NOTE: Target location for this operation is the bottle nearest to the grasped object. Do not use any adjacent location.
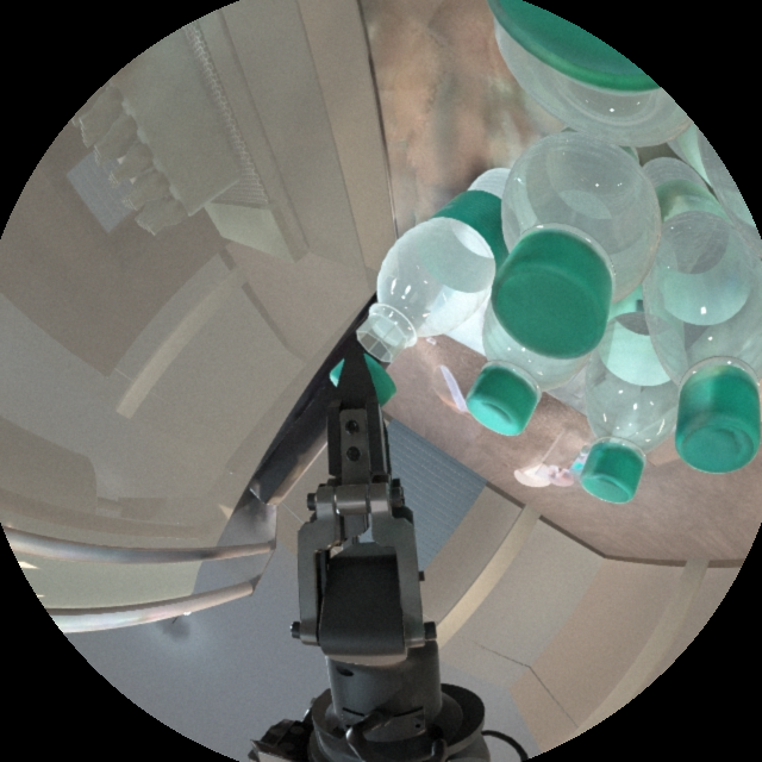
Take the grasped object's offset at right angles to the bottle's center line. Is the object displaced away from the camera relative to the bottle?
No
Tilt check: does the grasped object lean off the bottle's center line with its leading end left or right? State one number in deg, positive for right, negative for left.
5
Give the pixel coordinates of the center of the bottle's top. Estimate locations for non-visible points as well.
(374, 346)
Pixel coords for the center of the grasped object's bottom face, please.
(374, 371)
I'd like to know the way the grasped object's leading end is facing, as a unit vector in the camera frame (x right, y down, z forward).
[0.67, -0.69, 0.27]
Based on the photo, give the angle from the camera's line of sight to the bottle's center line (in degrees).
69 degrees
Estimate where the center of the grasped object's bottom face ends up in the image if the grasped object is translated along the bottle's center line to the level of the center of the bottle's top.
(388, 355)
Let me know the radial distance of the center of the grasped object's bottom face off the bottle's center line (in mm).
9.1 mm
